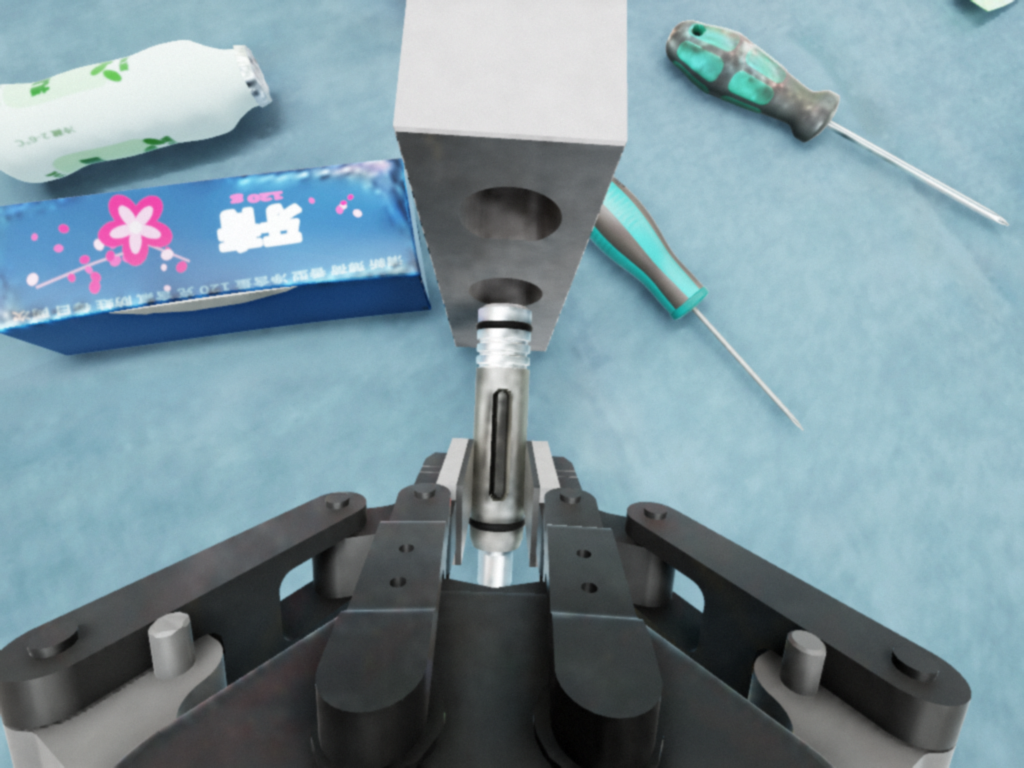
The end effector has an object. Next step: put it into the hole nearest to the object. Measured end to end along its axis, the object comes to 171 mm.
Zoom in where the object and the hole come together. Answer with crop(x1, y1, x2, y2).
crop(370, 220, 620, 470)
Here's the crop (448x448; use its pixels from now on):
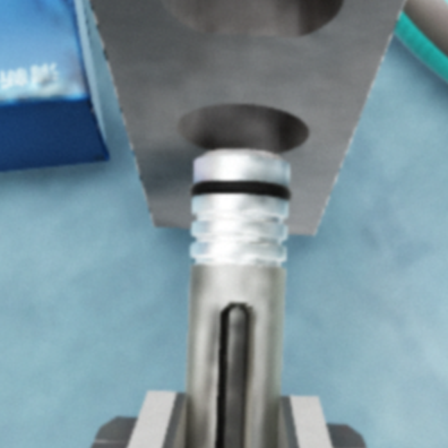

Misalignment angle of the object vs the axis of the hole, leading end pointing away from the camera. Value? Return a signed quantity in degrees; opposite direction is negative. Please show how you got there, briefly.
If it were straight, the object would be seen about 70° from end-on
It's seen about 80° from end-on
Its rear end leans 80 - 70 = 10° further from the camera, so its leading end points nearer to the camera
Answer: -10

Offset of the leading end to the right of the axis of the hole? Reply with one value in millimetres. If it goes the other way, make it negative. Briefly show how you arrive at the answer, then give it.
Leading end at (242, 155), hole at (243, 131)
Gap along the axis ≈ 3.0 mm
Pushed straight in, it lands at (243, 139)
Its miss has a component of 0.5 px to the right
Scale that way ≈ 5.56 px/mm
Offset = 0.5 / 5.56 = 0.1 mm
Answer: +0.1

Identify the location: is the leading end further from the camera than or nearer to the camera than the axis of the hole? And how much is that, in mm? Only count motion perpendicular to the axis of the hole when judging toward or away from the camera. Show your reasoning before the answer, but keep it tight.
Leading end at (242, 155), hole at (243, 131)
Gap along the axis ≈ 3.0 mm
Pushed straight in, it lands at (243, 139)
Its miss has a component of 8.3 px further from the camera
Scale that way ≈ 2.09 px/mm
Offset = 8.3 / 2.09 = 4.0 mm
Answer: Further, 4.0 mm

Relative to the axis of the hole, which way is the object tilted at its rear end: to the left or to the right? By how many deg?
Right, 1°

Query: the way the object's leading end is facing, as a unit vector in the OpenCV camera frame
[0.04, -1.00, 0.02]

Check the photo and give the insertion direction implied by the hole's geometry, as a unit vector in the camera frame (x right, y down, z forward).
[0.05, -0.98, 0.20]

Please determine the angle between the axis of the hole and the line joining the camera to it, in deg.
68°
